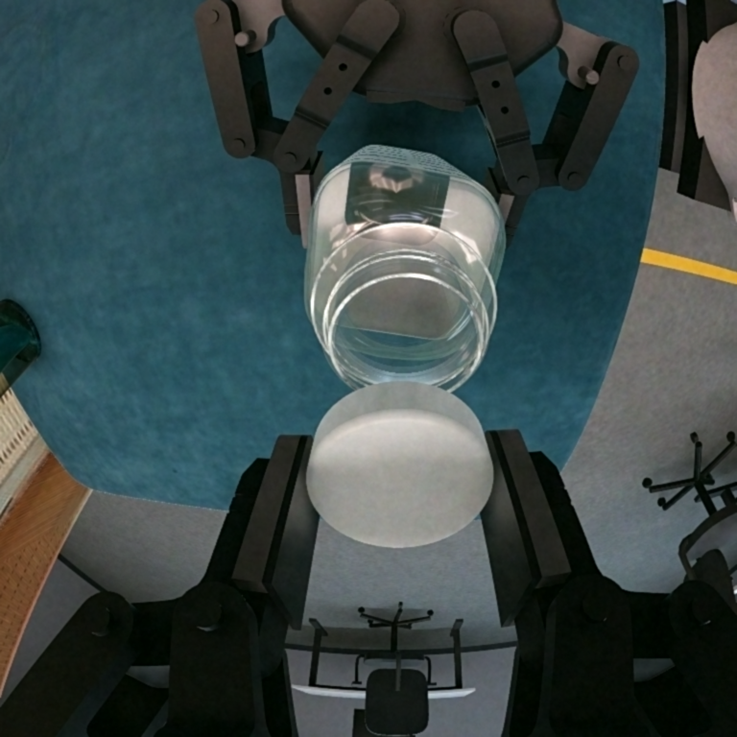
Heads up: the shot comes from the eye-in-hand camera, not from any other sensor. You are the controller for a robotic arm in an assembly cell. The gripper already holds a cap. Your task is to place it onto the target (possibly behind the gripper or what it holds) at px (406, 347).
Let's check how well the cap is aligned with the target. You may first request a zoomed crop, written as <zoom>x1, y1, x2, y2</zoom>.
<zoom>290, 170, 710, 590</zoom>
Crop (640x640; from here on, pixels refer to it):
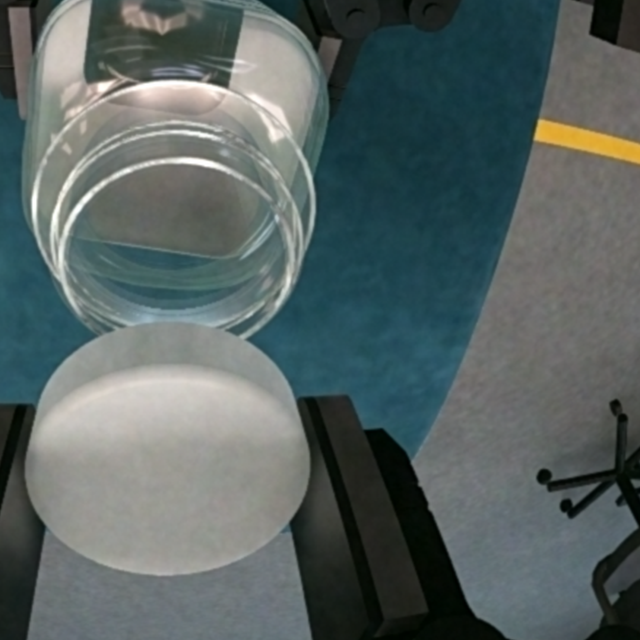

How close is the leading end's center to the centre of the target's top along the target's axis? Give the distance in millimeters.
8.7 mm

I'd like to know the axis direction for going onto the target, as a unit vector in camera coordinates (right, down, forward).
[0.05, -0.59, 0.80]

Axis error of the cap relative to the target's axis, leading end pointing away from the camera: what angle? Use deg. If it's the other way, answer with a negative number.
11

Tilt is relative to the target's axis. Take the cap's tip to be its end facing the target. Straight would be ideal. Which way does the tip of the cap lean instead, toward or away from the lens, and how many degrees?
Away from the lens, 11°

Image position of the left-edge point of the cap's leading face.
(37, 439)

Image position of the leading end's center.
(166, 437)

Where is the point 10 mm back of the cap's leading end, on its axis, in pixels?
(168, 483)

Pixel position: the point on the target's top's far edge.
(179, 360)

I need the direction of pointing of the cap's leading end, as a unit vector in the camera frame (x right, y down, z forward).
[0.05, -0.43, 0.90]

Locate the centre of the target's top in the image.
(177, 269)

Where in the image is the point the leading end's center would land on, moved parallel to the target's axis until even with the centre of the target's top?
(166, 395)

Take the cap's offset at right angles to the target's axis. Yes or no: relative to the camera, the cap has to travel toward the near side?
Yes

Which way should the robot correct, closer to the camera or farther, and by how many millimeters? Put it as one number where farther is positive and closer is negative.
-23.6 mm

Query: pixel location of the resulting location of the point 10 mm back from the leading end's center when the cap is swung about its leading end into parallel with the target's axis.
(167, 492)

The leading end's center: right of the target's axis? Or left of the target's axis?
left

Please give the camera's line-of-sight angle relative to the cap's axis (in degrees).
39°

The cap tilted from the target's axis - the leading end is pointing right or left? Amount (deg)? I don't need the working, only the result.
left, 1°

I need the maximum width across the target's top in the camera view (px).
240 px

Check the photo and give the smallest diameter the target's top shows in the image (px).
201 px

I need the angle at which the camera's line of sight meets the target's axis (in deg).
33°
